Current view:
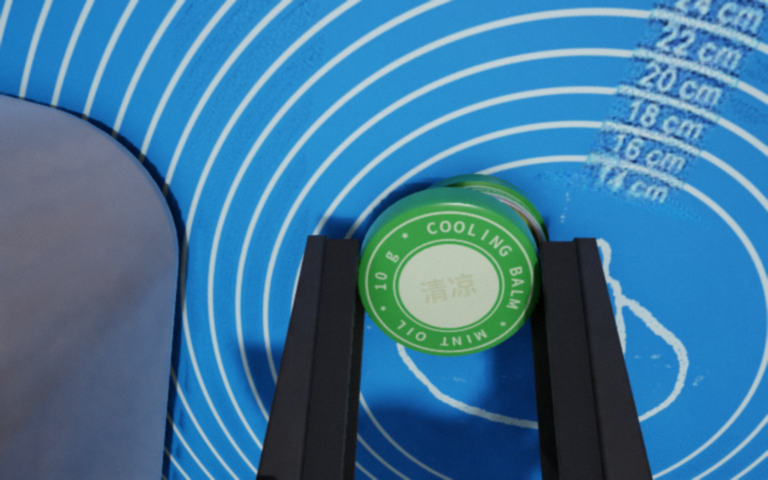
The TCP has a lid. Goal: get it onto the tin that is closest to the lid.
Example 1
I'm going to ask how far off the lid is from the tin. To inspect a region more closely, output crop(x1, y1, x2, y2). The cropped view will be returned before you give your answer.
crop(360, 130, 670, 440)
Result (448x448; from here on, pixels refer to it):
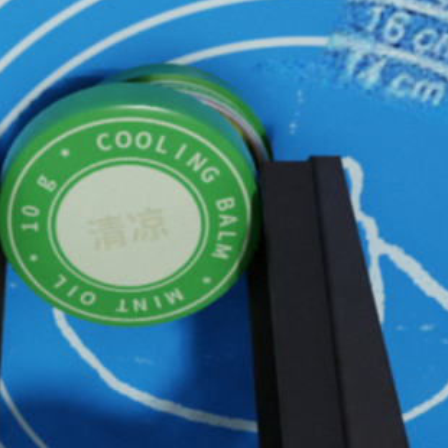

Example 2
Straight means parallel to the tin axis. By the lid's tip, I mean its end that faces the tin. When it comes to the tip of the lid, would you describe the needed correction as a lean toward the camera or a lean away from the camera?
Away

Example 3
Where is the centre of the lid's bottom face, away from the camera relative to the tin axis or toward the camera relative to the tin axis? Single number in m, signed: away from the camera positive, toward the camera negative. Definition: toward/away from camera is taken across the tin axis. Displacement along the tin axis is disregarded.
-0.0040

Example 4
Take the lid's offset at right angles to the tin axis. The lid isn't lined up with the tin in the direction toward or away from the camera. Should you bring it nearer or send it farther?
Farther
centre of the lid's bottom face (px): (126, 200)
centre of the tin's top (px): (163, 191)
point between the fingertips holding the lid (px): (126, 178)
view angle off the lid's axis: 31°
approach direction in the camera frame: [0.10, -0.41, 0.91]
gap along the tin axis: 0.0109 m
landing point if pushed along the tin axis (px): (126, 174)
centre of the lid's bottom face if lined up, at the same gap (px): (166, 218)
